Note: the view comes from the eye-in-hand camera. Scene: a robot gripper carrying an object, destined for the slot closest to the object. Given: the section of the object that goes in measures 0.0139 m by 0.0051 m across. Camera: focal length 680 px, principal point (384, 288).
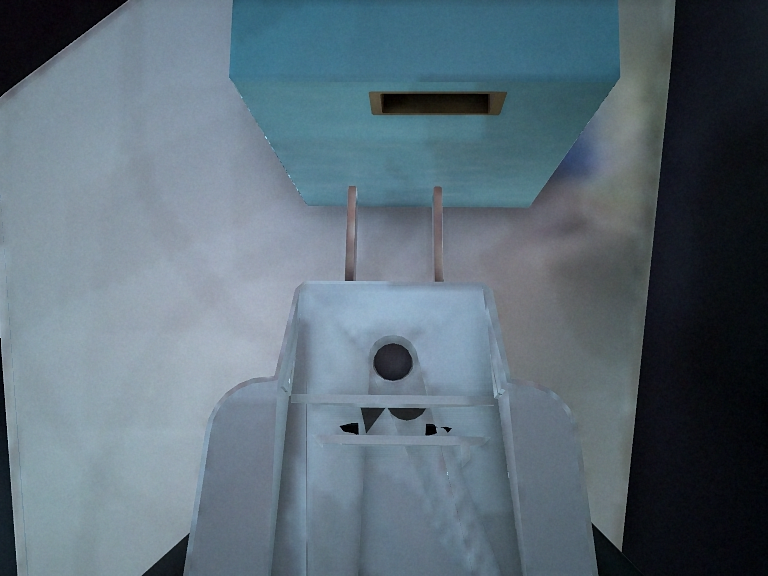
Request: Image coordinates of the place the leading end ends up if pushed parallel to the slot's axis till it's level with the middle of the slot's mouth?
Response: (396, 117)

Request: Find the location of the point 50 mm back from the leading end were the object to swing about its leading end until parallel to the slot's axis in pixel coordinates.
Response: (389, 537)

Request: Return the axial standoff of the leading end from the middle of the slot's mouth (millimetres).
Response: 11.9 mm

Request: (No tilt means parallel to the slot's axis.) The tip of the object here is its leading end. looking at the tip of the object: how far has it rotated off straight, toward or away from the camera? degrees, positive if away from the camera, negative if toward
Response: +12°

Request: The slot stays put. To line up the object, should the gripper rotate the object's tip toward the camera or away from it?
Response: Rotate the tip 12° toward the camera.

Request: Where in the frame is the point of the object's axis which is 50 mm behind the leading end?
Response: (391, 547)

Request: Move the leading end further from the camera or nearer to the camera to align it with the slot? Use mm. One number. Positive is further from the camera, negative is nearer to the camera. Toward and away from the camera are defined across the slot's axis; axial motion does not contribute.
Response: -5.3

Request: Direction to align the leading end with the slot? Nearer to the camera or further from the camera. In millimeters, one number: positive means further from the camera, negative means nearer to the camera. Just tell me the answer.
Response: -5.3

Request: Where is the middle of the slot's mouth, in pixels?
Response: (436, 103)

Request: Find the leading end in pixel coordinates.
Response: (395, 193)

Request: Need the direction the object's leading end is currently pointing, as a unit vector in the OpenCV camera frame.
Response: [0.02, -0.94, 0.33]

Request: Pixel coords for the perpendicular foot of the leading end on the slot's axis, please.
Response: (435, 183)

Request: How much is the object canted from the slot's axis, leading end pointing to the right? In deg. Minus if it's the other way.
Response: -1

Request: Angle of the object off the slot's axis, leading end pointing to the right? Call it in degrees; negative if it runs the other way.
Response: -1
